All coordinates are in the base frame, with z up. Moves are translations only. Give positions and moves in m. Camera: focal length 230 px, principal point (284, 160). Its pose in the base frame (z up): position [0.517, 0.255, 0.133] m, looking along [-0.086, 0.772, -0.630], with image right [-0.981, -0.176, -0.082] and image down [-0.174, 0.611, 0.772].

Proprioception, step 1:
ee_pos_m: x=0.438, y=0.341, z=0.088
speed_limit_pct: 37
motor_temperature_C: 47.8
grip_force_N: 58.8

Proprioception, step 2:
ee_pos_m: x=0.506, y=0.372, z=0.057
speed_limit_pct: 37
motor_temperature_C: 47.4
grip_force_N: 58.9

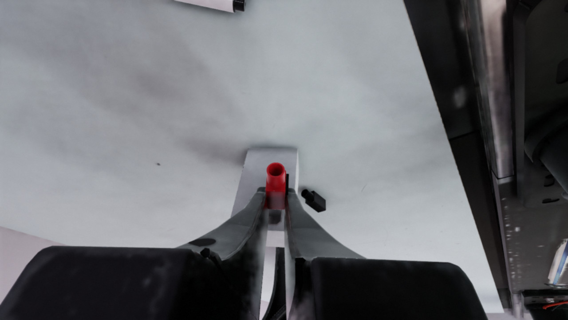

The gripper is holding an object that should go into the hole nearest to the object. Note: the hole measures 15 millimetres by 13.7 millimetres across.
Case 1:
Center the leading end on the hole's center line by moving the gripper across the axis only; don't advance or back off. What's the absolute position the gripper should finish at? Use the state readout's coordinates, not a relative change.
x=0.513, y=0.374, z=0.056
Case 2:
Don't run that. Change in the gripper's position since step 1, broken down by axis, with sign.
x=0.068, y=0.031, z=-0.031
